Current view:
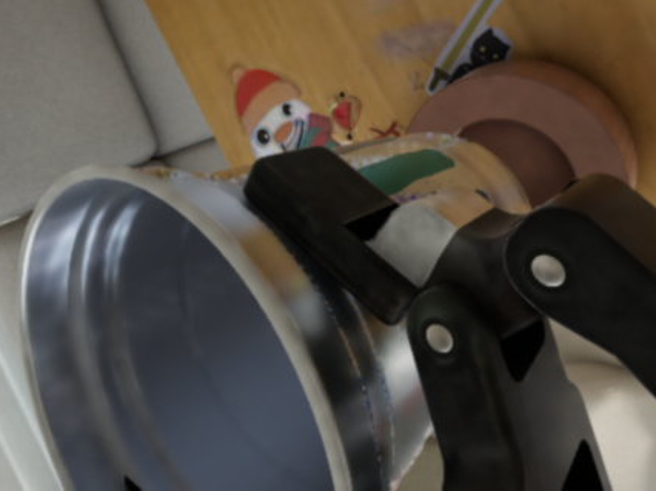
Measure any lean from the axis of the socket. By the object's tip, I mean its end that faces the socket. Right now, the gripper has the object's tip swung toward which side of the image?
Right

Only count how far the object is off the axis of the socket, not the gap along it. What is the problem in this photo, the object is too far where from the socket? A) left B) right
B

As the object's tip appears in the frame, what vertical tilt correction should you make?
Tip tilted up

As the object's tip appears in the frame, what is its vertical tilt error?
Tip tilted down

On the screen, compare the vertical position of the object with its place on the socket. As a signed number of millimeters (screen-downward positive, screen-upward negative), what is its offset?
-19.8 mm

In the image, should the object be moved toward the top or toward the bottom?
Bottom
